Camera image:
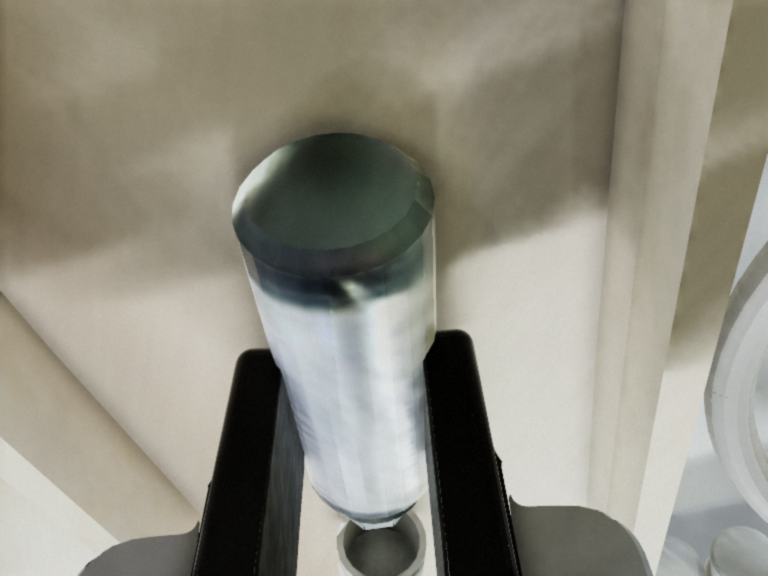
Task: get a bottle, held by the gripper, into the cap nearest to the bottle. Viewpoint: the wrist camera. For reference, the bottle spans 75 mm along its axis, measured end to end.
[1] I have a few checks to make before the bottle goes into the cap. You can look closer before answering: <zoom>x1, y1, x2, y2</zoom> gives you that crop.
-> <zoom>240, 256, 560, 576</zoom>
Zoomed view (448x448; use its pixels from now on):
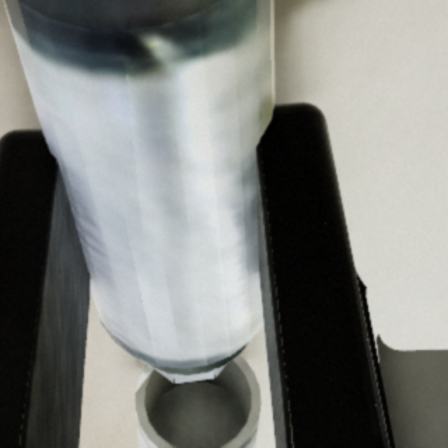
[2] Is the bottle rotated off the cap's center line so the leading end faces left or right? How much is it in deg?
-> 4.0° right
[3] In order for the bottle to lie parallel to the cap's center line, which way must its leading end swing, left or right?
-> Left
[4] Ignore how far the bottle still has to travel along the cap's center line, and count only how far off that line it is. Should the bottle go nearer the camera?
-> Yes
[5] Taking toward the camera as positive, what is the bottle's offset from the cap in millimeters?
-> -2.0 mm
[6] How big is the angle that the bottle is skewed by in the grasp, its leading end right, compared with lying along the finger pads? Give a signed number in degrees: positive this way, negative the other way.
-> +0.6
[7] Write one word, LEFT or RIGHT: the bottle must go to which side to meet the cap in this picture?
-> RIGHT
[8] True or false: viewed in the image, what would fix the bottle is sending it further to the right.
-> True
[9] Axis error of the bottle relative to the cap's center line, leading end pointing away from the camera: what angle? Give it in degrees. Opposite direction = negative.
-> +1.4
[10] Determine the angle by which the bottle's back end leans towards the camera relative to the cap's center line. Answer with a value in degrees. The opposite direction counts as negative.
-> +1.4
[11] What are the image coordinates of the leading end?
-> [189, 334]
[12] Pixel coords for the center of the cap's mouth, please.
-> [197, 398]
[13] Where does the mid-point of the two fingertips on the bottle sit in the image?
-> [166, 189]
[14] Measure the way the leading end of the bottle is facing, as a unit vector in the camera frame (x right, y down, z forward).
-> [0.06, 0.65, 0.76]
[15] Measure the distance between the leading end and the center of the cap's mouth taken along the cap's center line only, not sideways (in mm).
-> 15.2
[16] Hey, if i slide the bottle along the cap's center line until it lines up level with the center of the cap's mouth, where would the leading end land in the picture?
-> [189, 384]
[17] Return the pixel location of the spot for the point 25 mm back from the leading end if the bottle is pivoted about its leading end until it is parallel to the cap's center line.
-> [189, 231]
